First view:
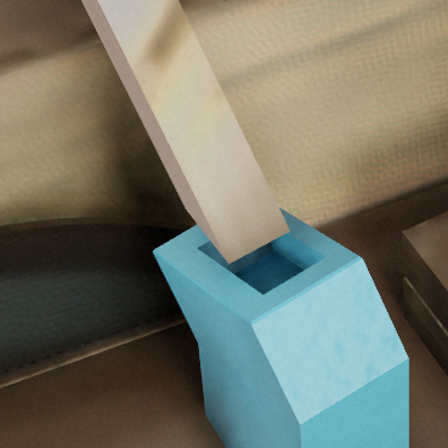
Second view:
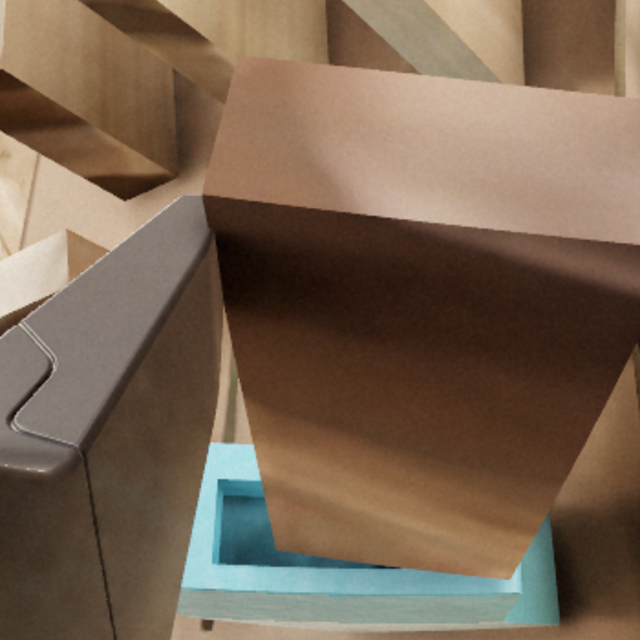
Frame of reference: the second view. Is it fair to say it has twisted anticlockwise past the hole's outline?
No
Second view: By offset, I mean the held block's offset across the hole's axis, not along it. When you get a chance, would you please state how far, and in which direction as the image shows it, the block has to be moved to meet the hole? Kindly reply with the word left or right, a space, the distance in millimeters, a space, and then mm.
left 12.5 mm
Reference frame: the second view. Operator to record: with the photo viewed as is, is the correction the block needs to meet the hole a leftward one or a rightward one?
Leftward
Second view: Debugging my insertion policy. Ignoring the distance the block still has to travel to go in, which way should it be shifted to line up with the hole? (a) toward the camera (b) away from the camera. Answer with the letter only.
b
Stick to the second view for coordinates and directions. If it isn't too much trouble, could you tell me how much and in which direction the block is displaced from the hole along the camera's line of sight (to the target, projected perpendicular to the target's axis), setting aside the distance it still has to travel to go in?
0.8 mm toward the camera
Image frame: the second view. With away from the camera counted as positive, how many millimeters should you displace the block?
0.8 mm
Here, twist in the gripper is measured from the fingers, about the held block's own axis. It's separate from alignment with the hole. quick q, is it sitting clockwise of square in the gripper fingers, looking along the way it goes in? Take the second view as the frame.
yes
